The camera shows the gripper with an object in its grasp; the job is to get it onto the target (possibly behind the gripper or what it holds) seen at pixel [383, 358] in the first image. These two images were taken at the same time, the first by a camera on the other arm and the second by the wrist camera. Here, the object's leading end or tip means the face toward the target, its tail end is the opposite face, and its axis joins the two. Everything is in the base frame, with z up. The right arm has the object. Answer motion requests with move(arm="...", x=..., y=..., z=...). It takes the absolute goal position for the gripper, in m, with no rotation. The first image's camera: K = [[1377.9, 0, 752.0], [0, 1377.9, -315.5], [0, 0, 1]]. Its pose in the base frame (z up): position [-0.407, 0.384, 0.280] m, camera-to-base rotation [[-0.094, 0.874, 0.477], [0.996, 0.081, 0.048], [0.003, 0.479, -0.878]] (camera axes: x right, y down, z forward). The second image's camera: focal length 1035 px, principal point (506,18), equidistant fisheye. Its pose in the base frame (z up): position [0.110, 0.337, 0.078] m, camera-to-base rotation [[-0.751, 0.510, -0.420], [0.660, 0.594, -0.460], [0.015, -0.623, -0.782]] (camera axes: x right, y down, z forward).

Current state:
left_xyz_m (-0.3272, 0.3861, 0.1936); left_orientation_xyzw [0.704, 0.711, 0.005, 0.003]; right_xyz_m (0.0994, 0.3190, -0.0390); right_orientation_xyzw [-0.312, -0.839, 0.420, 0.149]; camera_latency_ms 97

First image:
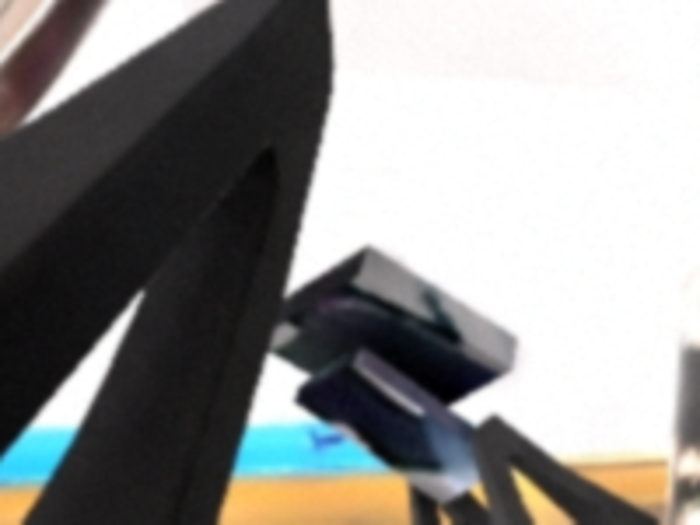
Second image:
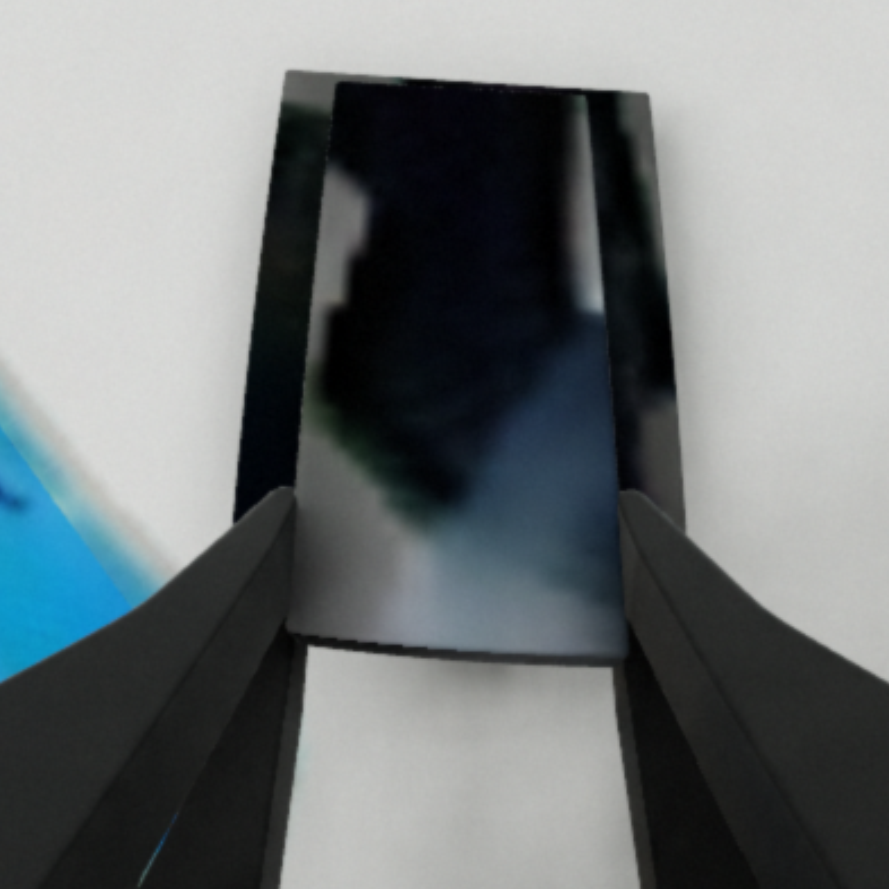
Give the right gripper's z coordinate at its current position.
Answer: -0.0390 m
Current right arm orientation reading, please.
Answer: [-0.312, -0.839, 0.420, 0.149]
